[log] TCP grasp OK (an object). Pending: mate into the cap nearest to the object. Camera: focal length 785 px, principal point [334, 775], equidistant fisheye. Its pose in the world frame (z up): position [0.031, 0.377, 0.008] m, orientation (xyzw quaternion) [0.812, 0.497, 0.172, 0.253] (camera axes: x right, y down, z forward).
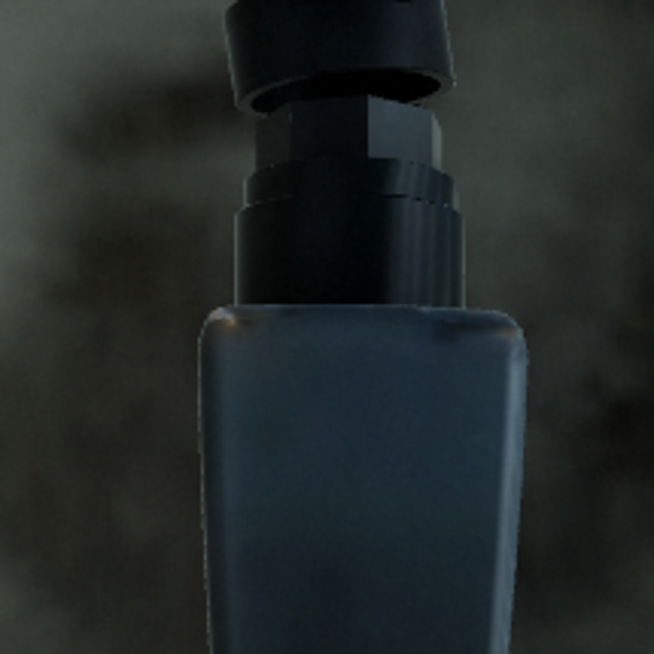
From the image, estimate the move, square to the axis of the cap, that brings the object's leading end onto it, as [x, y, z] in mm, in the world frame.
[0.1, 0.2, -4.0]
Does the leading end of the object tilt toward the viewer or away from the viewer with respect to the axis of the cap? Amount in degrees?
away, 7.4 degrees
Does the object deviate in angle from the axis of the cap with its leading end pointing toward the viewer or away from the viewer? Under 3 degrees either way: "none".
away
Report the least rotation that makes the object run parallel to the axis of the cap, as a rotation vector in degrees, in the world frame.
[2, 6, 7]
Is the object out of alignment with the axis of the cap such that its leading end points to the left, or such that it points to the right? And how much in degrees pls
right, 6.9 degrees
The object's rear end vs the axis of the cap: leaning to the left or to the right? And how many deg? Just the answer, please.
left, 6.9 degrees
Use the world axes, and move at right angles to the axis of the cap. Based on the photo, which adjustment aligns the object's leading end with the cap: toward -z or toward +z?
-z
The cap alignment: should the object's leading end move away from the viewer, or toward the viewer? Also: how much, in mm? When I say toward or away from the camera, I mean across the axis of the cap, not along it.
away, 4.0 mm
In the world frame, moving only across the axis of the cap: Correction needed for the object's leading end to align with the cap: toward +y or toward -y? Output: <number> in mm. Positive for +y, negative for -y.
+0.2
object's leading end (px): [350, 124]
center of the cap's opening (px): [345, 94]
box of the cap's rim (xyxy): [251, 70, 441, 115]
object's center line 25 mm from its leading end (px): [350, 291]
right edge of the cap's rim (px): [441, 86]
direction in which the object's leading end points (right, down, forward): [0.00, -0.88, -0.48]
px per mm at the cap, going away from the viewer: 1.5
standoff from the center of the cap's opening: 5.7 mm
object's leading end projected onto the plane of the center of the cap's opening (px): [345, 87]
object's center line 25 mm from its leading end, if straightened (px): [372, 291]
